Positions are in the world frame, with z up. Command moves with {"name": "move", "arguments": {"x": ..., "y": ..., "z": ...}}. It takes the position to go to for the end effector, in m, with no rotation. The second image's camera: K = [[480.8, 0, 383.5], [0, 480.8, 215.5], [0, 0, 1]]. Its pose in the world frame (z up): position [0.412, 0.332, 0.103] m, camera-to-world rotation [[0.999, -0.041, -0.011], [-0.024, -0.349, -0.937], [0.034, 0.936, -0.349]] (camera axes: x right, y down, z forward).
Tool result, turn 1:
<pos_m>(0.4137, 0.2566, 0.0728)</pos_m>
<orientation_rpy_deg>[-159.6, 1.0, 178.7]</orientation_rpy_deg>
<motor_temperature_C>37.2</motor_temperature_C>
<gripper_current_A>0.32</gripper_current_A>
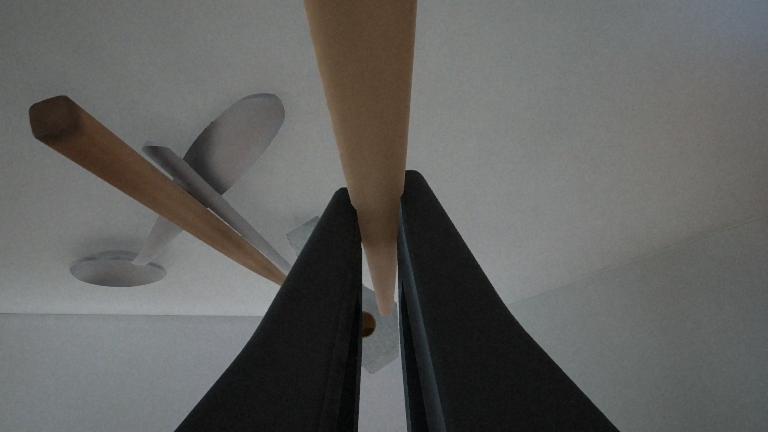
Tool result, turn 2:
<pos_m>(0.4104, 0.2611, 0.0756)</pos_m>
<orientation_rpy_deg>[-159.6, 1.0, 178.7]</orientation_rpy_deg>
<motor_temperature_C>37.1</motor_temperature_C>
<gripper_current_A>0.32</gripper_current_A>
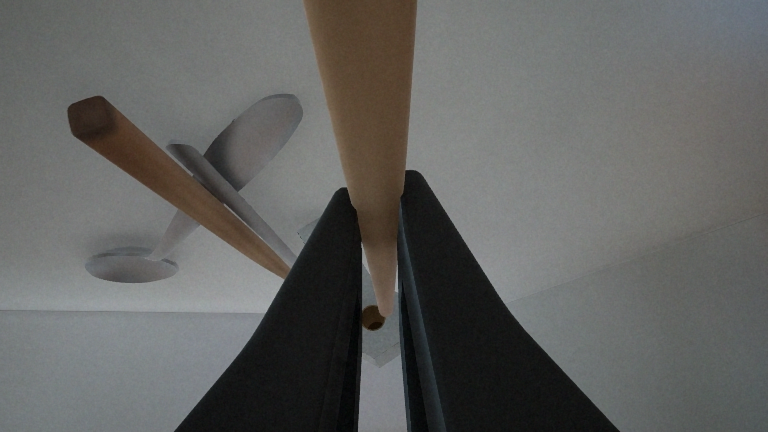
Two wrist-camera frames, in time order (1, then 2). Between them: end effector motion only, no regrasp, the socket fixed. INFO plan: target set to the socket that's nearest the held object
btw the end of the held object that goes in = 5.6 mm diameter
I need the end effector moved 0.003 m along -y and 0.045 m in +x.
{"name": "move", "arguments": {"x": 0.4554, "y": 0.2581, "z": 0.0756}}
